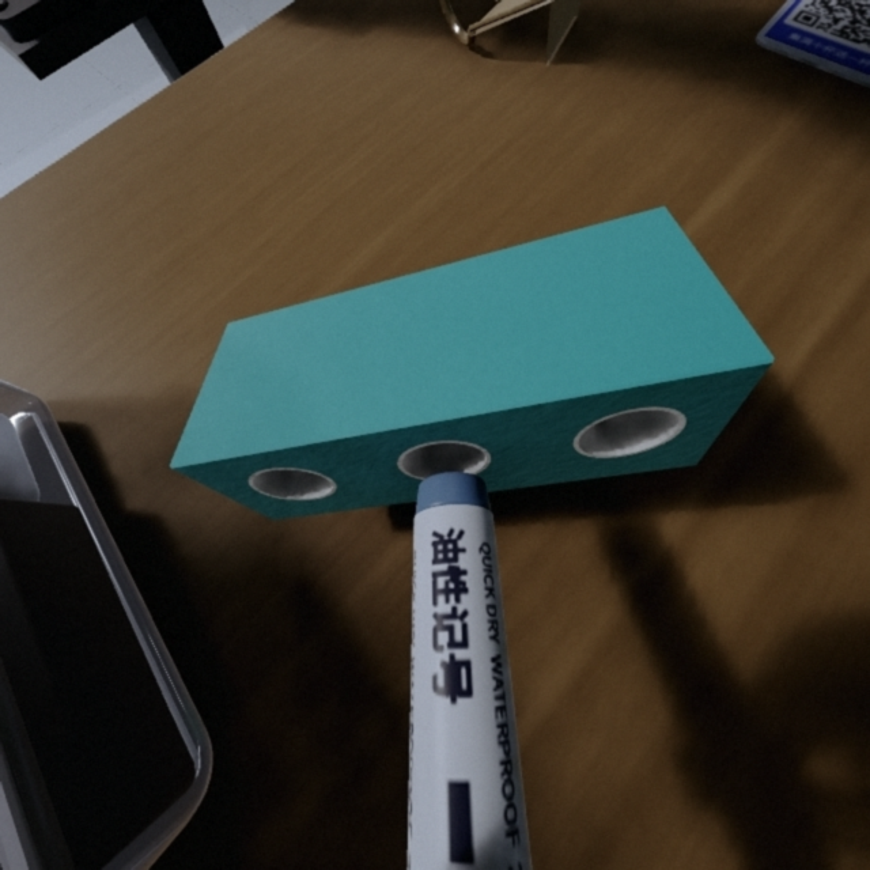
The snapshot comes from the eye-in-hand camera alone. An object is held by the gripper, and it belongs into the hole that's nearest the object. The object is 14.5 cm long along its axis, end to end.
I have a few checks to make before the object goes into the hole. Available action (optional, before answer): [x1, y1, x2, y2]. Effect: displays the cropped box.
[270, 280, 750, 760]
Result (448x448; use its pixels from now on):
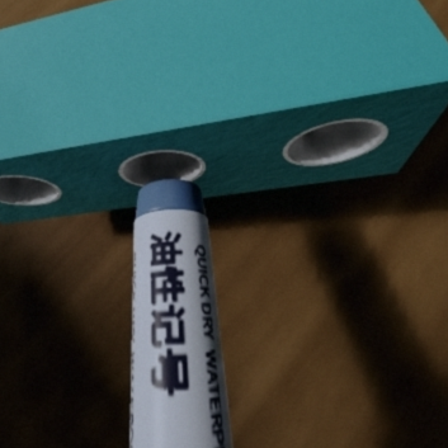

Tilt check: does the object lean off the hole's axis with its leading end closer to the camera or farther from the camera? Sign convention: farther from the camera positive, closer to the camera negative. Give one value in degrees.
1

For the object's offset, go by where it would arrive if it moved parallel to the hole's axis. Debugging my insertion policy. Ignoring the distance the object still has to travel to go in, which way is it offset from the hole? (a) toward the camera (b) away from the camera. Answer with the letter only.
b
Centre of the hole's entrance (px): (161, 170)
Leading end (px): (169, 190)
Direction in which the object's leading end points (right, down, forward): [-0.02, -0.84, 0.54]
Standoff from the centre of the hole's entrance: 4 mm
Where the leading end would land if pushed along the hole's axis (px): (168, 177)
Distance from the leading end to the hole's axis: 4 mm
